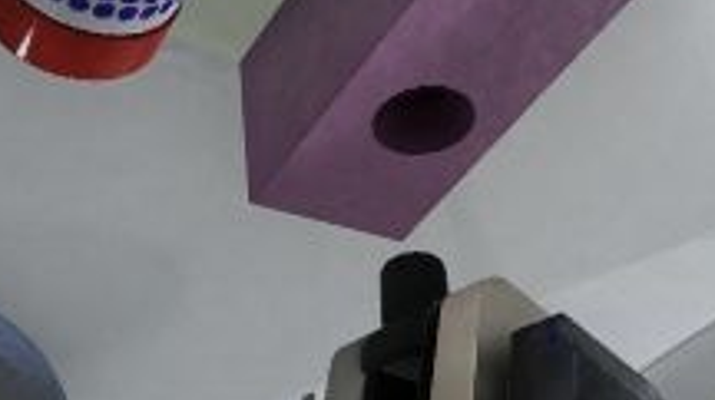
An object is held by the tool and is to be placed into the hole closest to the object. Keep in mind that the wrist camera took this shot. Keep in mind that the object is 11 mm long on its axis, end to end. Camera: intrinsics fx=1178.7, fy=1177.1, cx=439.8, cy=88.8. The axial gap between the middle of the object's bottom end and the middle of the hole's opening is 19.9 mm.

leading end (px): (411, 264)
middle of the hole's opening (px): (423, 121)
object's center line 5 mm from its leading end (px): (416, 313)
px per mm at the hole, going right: 9.5
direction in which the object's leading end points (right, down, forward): [-0.10, -0.78, 0.61]
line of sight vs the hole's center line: 49°
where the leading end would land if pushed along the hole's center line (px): (383, 105)
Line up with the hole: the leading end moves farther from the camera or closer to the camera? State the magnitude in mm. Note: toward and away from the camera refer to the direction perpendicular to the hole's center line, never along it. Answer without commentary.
farther, 3.7 mm
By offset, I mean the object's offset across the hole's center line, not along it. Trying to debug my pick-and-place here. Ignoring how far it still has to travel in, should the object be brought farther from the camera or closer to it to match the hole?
Farther
